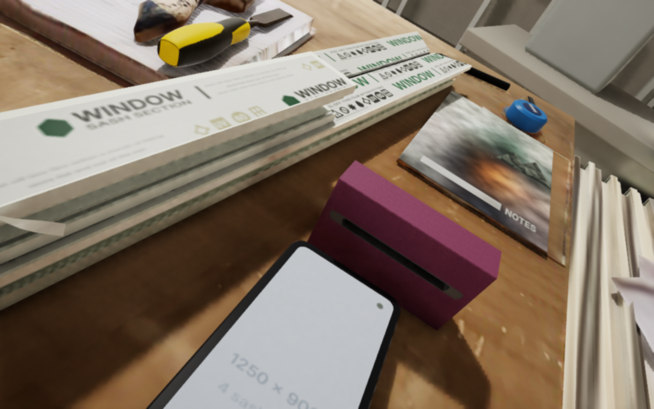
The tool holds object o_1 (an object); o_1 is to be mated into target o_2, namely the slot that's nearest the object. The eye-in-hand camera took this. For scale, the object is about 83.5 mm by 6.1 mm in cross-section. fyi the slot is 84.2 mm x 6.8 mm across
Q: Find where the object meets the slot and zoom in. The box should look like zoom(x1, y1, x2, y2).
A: zoom(150, 89, 470, 409)
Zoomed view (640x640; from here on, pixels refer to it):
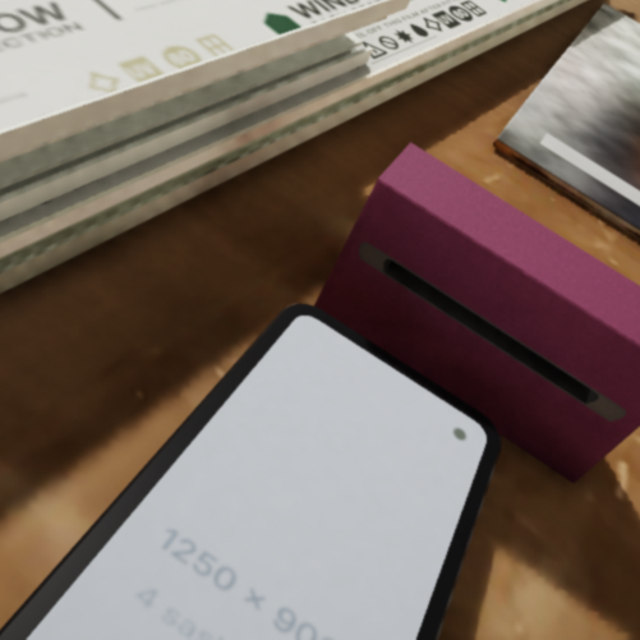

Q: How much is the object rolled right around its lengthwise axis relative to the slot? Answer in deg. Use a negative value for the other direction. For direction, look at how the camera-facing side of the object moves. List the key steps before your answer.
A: Across its leading end, its midline runs from [310, 308] to [487, 422]
Matched to the slot, that would run from [310, 307] to [487, 422]
So it's rolled about 0°
Answer: 0

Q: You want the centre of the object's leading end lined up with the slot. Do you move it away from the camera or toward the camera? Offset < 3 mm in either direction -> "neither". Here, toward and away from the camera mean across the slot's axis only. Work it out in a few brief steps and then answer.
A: Leading end at [397, 364], slot at [487, 330]
Gap along the axis ≈ 20.7 mm
Pushed straight in, it lands at [420, 327]
Its miss has a component of 30.5 px away from the camera
Scale that way ≈ 2.08 px/mm
Offset = 30.5 / 2.08 = 14.7 mm
Answer: Toward

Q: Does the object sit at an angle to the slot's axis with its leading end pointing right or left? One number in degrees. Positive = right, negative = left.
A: -2

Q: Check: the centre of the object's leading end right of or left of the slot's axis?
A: Left

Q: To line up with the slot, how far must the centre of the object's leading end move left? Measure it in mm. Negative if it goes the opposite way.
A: -20.5

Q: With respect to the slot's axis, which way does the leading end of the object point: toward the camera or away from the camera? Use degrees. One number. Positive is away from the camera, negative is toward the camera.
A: 7
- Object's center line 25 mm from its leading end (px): [371, 410]
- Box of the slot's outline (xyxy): [380, 257, 600, 406]
